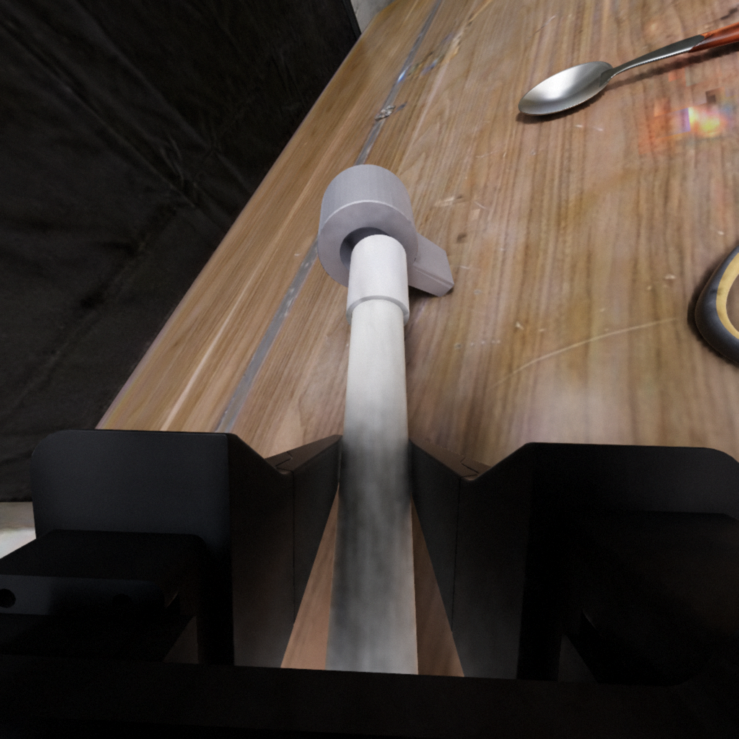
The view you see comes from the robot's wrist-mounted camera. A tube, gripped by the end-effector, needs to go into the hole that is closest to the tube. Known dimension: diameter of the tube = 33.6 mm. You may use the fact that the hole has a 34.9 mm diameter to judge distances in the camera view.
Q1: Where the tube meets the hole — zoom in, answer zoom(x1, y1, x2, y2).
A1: zoom(160, 160, 500, 500)
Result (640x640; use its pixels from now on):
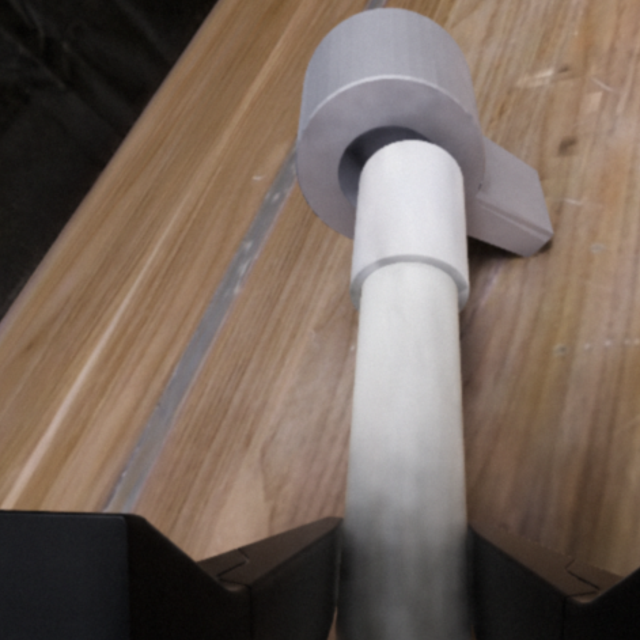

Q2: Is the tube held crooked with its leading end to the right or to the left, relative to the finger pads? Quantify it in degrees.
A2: 0°

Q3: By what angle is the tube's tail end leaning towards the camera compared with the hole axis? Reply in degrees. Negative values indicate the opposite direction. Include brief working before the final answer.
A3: Leading end at (411, 188)
50 mm back along its center line: (408, 313)
If it were straight, that would be at (419, 312)
The difference has a component of 1.6 px further from the camera
At about 2.25 px/mm, that's 1.6 / 2.25 = 0.7 mm
Its tail end leans asin(0.7 / 50) = 1° that way, so its leading end points nearer to the camera
Answer: -1

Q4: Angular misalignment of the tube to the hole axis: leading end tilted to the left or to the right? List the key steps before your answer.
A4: Leading end at (411, 188)
50 mm back along its center line: (408, 313)
If it were straight, that would be at (419, 312)
The difference has a component of 10.5 px to the left
At about 3.64 px/mm, that's 10.5 / 3.64 = 2.9 mm
Its tail end leans asin(2.9 / 50) = 3° that way, so its leading end points to the right
Answer: right

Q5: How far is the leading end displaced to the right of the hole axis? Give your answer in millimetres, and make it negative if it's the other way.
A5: 6.4

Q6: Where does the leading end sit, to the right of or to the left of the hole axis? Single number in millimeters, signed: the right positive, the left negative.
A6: 6.4
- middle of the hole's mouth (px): (390, 177)
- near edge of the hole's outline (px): (387, 125)
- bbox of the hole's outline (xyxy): [338, 125, 443, 219]
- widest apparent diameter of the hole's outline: 105 px
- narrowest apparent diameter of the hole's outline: 93 px
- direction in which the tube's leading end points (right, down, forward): [0.03, -0.89, 0.45]
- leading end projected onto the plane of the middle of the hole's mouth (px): (410, 175)
